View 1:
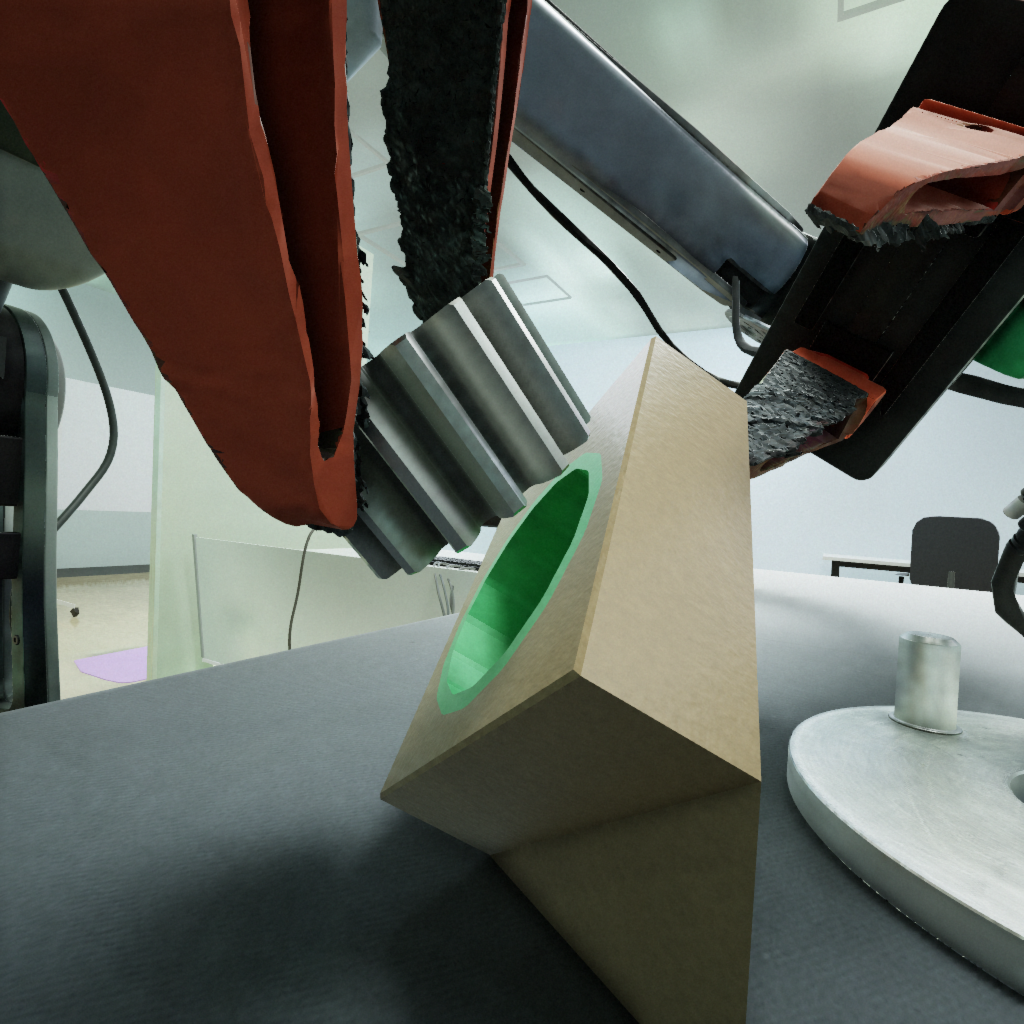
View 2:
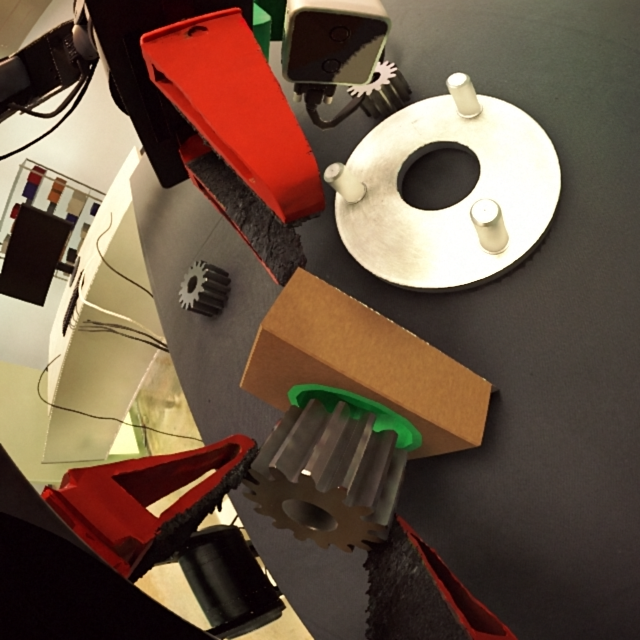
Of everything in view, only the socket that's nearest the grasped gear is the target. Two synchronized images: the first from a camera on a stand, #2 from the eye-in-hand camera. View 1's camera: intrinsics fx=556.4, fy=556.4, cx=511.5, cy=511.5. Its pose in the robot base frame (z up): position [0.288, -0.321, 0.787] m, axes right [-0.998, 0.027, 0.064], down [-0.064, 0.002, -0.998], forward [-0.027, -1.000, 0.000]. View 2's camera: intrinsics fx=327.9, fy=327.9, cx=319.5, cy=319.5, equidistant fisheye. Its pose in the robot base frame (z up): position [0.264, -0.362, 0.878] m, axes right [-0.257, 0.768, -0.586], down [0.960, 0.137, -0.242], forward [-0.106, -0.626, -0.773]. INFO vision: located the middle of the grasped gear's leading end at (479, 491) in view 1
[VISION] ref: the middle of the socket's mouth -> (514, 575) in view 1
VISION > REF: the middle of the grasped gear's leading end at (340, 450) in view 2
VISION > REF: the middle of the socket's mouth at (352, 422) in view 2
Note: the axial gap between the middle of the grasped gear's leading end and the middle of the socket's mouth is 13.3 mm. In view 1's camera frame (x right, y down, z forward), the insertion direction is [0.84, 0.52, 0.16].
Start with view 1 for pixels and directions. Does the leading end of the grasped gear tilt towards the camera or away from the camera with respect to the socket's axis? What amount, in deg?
away, 11 deg

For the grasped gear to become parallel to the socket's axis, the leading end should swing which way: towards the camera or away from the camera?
towards

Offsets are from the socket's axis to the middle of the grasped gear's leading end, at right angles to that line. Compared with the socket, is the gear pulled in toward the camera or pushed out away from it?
Pulled in

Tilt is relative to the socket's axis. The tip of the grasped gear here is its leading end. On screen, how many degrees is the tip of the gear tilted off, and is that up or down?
21°, down
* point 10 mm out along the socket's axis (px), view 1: (465, 545)
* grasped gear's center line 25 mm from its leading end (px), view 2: (309, 515)
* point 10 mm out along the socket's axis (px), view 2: (342, 448)
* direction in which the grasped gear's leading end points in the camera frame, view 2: [0.37, -0.45, 0.82]
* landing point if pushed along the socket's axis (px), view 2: (355, 413)
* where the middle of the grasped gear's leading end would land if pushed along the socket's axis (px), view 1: (547, 533)

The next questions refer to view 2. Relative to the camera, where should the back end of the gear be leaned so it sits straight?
Away from the camera

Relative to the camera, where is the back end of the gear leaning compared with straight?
Toward the camera
